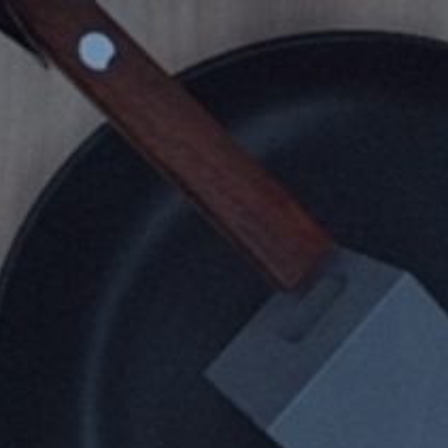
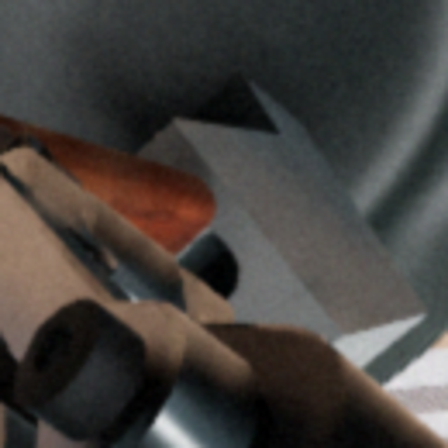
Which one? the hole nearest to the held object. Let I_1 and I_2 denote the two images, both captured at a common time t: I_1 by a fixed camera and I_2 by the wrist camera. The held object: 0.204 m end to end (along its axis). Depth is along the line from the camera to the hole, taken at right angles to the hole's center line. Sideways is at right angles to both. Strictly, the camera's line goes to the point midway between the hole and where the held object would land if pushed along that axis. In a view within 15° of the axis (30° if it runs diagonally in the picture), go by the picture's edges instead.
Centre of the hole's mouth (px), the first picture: x=313, y=306
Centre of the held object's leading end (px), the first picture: x=308, y=268
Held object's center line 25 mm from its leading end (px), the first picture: x=228, y=187
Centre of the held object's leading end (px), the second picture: x=173, y=220
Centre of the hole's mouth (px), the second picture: x=181, y=282
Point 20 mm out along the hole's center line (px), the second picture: x=134, y=288
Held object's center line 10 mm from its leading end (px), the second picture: x=144, y=213
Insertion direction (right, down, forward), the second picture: [0.45, 0.09, 0.89]
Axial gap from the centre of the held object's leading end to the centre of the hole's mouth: 3.6 mm
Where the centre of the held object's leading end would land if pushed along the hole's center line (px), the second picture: x=181, y=220
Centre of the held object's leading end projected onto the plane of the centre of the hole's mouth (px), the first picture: x=318, y=278
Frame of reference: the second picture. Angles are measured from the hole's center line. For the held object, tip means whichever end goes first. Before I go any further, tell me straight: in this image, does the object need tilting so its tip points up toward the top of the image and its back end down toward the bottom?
Yes
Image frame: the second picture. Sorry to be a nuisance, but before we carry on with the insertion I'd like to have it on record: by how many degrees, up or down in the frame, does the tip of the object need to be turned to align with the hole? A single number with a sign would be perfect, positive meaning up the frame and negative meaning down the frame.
+7°
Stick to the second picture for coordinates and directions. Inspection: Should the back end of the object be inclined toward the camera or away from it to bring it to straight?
The back end should be inclined 5° toward the camera.
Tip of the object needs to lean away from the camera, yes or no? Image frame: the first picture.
Yes
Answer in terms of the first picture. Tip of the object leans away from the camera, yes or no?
No
